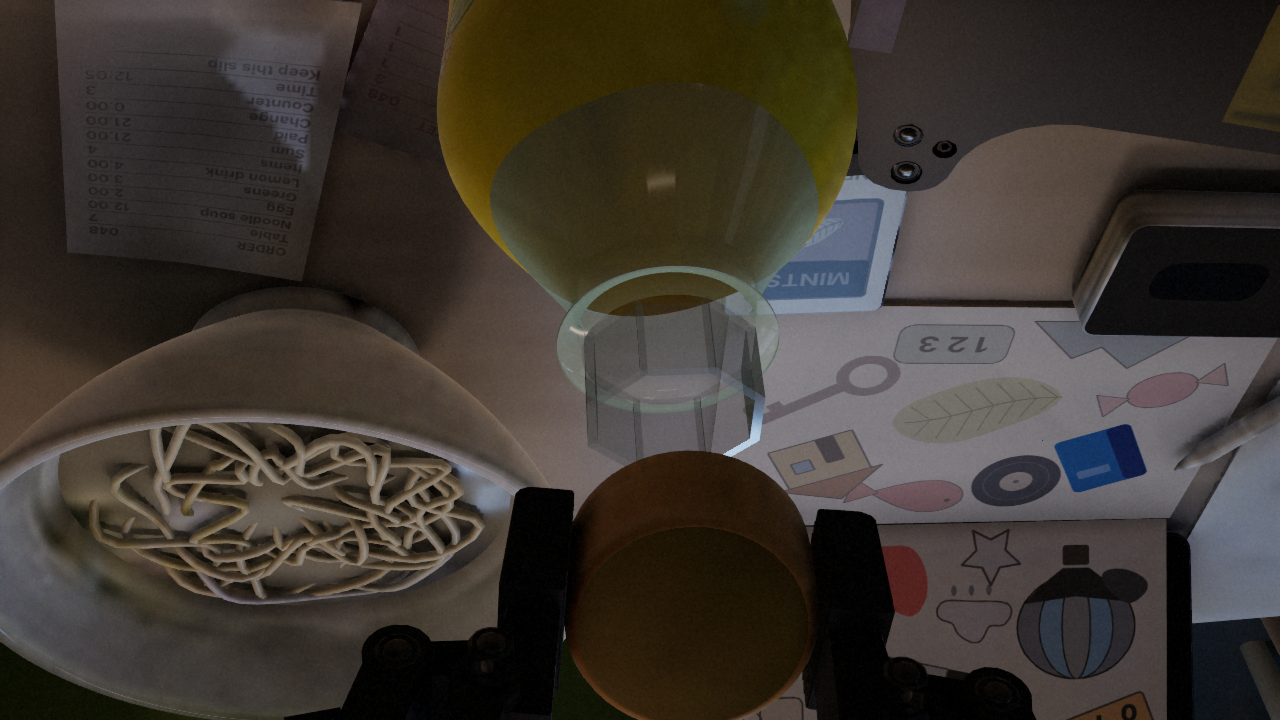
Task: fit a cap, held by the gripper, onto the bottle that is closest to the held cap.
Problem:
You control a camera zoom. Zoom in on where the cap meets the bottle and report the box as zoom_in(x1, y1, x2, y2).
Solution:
zoom_in(400, 180, 940, 720)
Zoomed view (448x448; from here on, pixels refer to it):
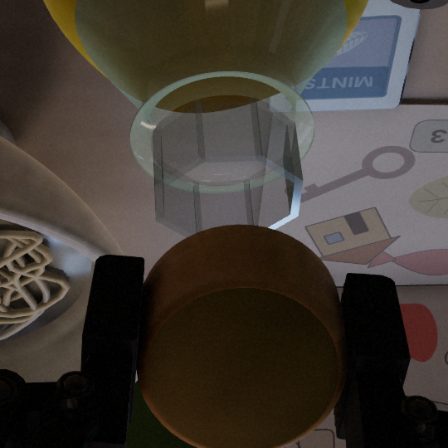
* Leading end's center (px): (238, 314)
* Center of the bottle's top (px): (228, 201)
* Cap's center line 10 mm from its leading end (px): (241, 348)
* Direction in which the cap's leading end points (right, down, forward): [0.00, -0.38, 0.92]
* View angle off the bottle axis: 54.2°
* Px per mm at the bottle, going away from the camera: 3.5
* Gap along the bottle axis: 21.4 mm
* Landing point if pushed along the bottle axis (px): (228, 202)
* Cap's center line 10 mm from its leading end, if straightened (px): (243, 371)
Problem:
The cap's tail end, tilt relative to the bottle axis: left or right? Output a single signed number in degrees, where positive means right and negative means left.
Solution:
-0.7
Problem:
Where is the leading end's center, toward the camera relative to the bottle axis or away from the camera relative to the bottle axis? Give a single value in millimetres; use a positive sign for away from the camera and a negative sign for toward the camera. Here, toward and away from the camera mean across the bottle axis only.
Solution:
0.3
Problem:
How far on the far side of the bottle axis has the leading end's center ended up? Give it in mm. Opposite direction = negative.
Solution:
0.3
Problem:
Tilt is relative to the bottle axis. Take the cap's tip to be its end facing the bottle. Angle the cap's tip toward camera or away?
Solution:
toward
